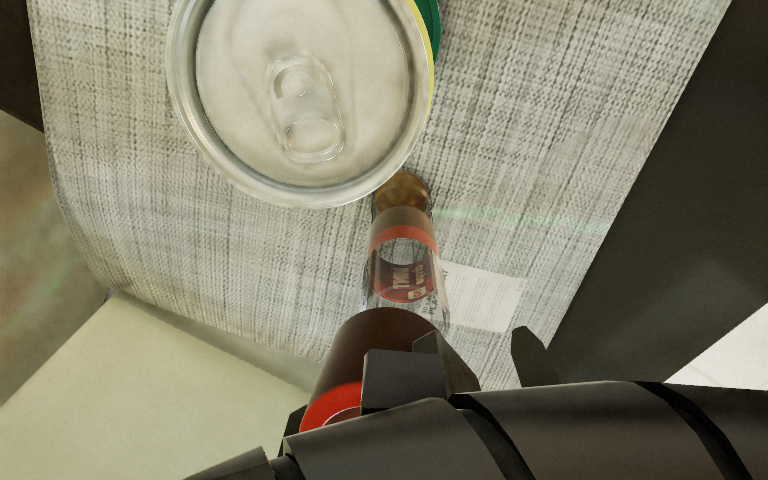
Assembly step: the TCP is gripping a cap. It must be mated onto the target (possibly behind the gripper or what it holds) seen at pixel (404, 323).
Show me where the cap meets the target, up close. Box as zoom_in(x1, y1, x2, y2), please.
zoom_in(360, 250, 560, 450)
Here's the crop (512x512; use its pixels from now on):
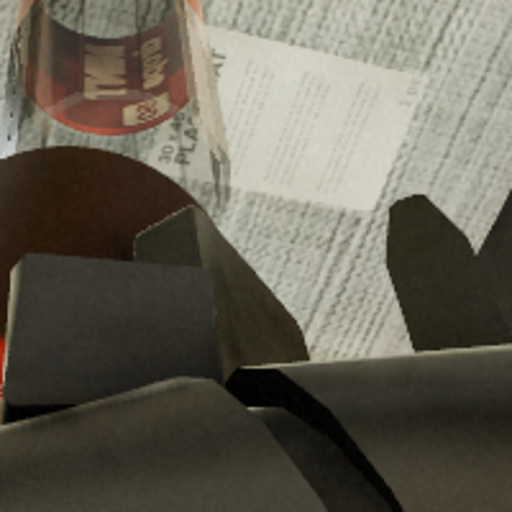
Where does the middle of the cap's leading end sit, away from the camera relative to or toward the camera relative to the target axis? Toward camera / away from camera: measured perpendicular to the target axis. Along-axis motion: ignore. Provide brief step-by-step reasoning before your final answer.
Leading end at [77, 287], target at [113, 187]
Gap along the axis ≈ 20.8 mm
Pushed straight on, it lands at [79, 182]
Its miss has a component of 5.3 px toward the camera
Scale that way ≈ 5.79 px/mm
Offset = 5.3 / 5.79 = 0.9 mm
Answer: Toward
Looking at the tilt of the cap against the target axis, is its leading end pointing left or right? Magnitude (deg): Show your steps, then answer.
Leading end at [77, 287]
10 mm back along its center line: [68, 336]
If it were straight, that would be at [76, 348]
The difference has a component of 7.7 px left
At about 8.72 px/mm, that's 7.7 / 8.72 = 0.9 mm
Its back end leans asin(0.9 / 10) = 5° that way, so its leading end points right
Answer: Right, 5 degrees
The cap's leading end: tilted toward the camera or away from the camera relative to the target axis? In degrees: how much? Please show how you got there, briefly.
Leading end at [77, 287]
10 mm back along its center line: [68, 336]
If it were straight, that would be at [76, 348]
The difference has a component of 10.8 px toward the camera
At about 6.46 px/mm, that's 10.8 / 6.46 = 1.7 mm
Its back end leans asin(1.7 / 10) = 10° that way, so its leading end points away from the camera
Answer: Away, 10 degrees
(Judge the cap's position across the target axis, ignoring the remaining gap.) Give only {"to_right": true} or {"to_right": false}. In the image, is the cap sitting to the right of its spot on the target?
{"to_right": false}
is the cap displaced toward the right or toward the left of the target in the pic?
toward the left
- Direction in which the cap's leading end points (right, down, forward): [0.12, -0.30, 0.95]
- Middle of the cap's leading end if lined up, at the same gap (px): [116, 293]
